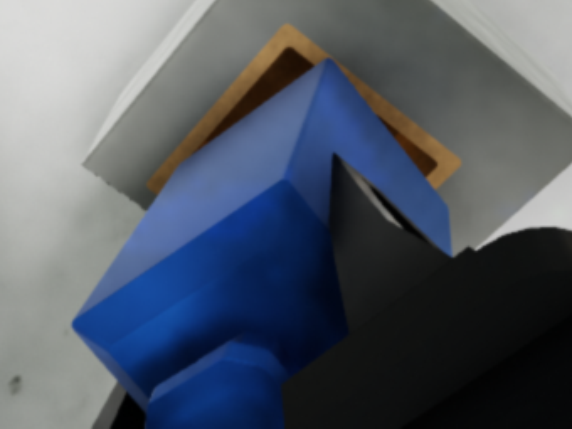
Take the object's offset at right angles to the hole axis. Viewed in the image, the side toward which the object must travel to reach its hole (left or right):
Left
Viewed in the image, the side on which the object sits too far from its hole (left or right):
Right
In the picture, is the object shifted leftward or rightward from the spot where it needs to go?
It's shifted rightward.
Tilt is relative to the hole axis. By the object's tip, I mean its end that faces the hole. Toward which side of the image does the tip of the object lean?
Right
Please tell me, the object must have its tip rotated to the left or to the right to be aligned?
To the left.
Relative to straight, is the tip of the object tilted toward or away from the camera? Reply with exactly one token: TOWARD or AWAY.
AWAY
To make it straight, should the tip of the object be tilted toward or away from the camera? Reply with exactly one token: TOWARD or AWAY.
TOWARD
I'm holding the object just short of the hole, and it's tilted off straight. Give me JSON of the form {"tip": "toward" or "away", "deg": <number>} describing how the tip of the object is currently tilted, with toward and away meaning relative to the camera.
{"tip": "away", "deg": 5}
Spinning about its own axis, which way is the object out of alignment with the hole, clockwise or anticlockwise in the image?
It's out clockwise.
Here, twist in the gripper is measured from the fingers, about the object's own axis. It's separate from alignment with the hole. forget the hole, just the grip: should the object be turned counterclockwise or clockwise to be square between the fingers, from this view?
counterclockwise
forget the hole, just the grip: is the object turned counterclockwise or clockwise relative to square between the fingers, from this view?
clockwise
